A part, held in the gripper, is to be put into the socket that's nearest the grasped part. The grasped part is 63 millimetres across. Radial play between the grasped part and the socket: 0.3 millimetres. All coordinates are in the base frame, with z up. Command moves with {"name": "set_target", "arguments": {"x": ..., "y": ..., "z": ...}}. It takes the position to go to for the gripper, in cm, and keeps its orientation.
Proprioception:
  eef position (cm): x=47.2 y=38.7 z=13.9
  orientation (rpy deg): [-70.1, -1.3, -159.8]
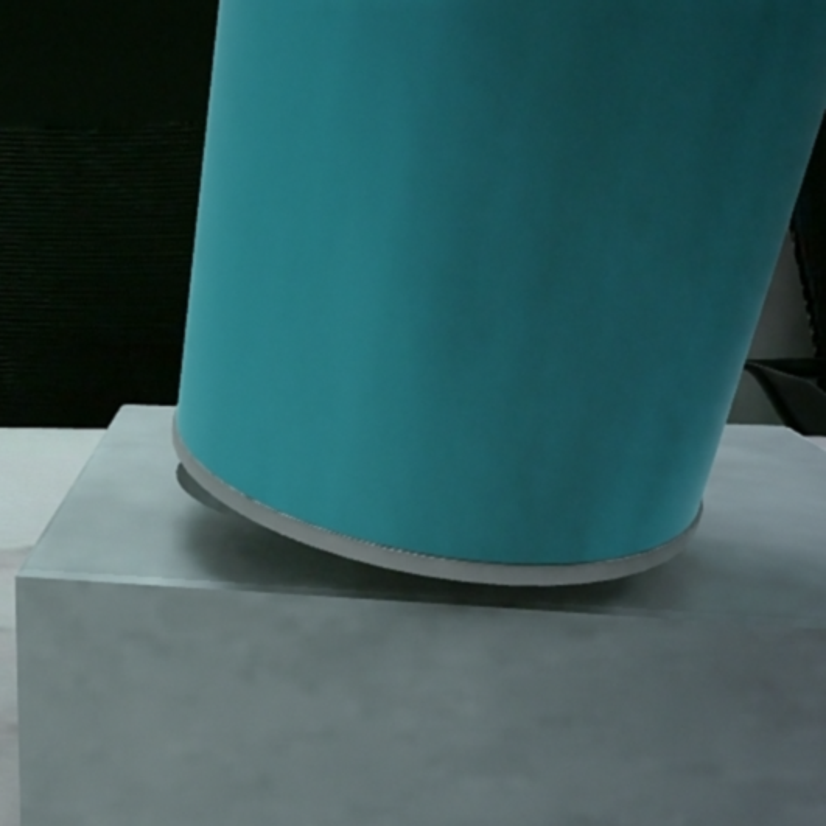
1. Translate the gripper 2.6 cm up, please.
{"name": "set_target", "arguments": {"x": 47.2, "y": 38.7, "z": 16.5}}

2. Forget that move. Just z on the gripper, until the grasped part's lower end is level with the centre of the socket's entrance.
{"name": "set_target", "arguments": {"x": 47.2, "y": 38.7, "z": 12.9}}
